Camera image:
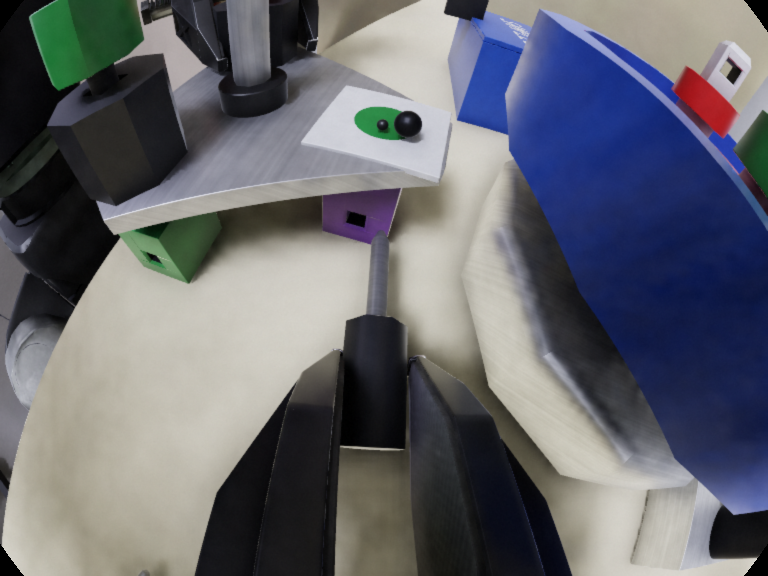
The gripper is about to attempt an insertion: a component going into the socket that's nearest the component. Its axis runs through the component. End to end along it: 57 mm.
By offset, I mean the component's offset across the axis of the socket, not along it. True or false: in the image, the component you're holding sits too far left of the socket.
False
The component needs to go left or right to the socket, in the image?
Left
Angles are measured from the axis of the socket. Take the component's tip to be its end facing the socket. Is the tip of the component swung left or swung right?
It's swung left.
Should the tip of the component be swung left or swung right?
It should be swung right.
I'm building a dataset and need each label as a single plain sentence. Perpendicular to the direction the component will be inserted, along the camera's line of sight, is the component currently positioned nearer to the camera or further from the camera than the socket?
It is positioned nearer to the camera.
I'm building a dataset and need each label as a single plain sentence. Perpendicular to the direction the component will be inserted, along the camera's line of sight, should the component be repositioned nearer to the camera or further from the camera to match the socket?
It should be repositioned further from the camera.
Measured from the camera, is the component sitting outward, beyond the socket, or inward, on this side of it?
Inward
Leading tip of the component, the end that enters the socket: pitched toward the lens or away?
Away
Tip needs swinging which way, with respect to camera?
Toward the camera.
